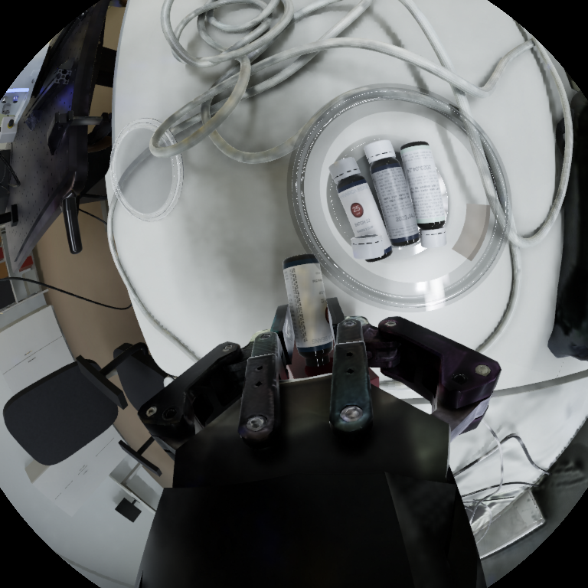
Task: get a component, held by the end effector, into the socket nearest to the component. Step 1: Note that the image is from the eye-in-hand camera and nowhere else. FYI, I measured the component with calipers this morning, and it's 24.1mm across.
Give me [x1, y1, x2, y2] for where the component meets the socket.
[220, 240, 440, 460]
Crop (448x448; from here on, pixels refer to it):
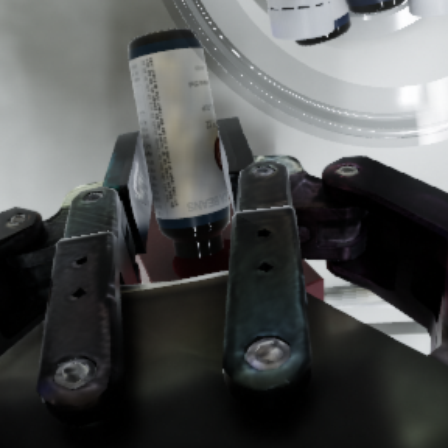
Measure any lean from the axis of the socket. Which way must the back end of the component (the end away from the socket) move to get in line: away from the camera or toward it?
Toward it
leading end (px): (199, 250)
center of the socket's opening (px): (209, 259)
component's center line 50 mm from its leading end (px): (173, 98)
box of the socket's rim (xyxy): [172, 238, 246, 282]
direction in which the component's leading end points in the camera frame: [0.17, 0.98, -0.03]
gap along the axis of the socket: 4.7 mm
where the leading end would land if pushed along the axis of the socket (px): (201, 261)
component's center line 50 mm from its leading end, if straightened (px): (173, 105)
